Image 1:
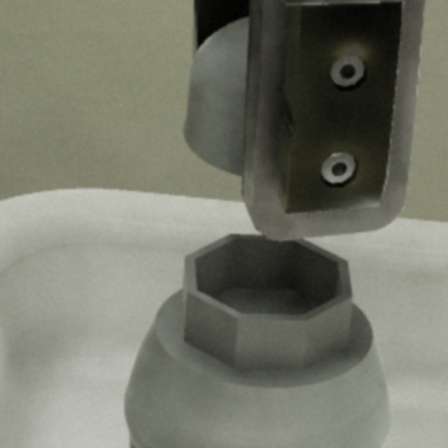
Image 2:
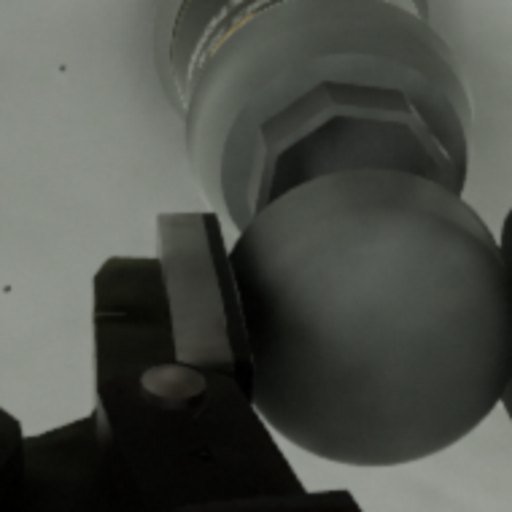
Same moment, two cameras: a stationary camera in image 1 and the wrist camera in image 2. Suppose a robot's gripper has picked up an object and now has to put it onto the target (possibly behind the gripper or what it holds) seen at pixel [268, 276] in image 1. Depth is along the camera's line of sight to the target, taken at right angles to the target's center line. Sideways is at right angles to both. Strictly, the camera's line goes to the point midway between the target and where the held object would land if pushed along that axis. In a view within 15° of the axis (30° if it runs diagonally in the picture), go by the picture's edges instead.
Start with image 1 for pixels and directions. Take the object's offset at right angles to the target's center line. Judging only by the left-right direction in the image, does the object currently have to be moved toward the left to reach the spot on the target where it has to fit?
Yes
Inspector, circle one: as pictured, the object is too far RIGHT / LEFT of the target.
Right
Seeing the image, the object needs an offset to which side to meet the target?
The left
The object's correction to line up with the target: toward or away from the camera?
Away
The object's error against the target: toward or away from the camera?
Toward
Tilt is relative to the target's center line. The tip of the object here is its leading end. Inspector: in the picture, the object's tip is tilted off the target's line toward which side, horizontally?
Right
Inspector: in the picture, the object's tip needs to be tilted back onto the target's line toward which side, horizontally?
Left
